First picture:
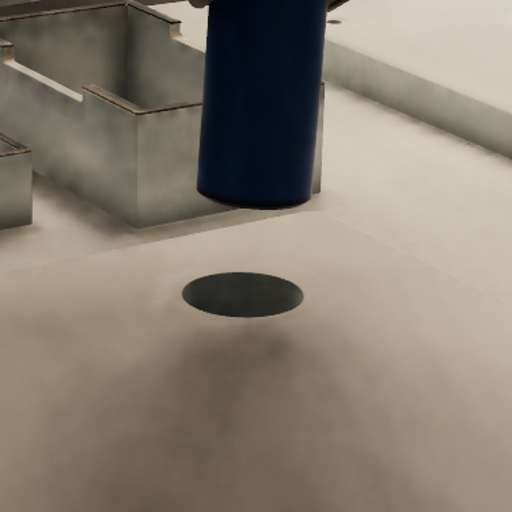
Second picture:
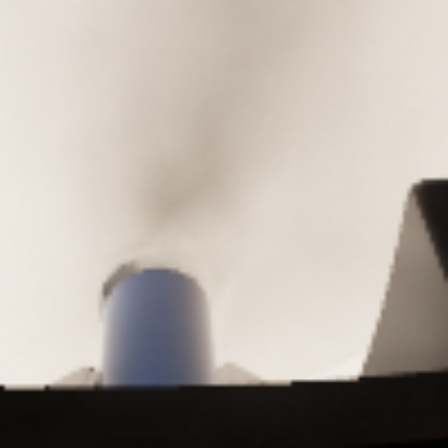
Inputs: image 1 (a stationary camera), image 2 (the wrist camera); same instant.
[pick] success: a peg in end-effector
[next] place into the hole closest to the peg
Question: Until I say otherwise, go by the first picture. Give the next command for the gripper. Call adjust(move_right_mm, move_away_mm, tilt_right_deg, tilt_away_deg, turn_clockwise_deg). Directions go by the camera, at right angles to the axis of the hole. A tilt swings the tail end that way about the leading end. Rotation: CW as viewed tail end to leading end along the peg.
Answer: adjust(-1.1, 5.1, -3, -5, 0)
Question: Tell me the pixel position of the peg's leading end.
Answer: [253, 195]
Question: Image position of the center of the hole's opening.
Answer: [242, 293]
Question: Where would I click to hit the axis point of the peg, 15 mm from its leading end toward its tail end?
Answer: [261, 88]
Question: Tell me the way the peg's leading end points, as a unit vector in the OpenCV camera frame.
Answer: [-0.09, 0.95, 0.29]
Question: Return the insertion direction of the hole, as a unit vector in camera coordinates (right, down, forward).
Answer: [-0.04, 0.93, 0.37]
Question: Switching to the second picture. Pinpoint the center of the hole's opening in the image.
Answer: [152, 303]
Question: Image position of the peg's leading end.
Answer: [158, 312]
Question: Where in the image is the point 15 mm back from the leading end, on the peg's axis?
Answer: [158, 359]
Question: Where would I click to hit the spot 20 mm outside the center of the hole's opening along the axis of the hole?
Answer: [160, 352]
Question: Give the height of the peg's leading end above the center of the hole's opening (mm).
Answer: 16.6
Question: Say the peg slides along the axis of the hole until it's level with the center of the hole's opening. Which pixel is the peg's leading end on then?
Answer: [151, 274]
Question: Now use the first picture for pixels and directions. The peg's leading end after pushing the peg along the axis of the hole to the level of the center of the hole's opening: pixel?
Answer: [250, 307]
